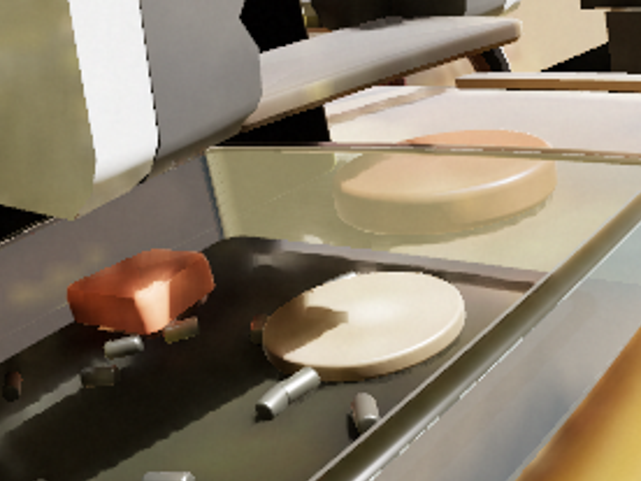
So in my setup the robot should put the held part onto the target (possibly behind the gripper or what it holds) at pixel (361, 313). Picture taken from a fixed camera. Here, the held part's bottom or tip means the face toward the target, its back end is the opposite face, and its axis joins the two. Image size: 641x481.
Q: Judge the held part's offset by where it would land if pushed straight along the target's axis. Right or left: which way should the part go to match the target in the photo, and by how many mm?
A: Left, 2.1 mm

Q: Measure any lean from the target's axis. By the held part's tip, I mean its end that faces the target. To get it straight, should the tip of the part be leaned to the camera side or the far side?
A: Lean it 2° to the camera side.

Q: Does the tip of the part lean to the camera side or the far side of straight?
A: It leans to the far side, by 2°.

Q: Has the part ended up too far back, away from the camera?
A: No

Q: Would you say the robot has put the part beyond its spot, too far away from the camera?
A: No

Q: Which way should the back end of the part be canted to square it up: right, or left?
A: It should be canted left.

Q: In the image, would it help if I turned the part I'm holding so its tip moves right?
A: Yes

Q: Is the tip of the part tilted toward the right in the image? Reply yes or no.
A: no
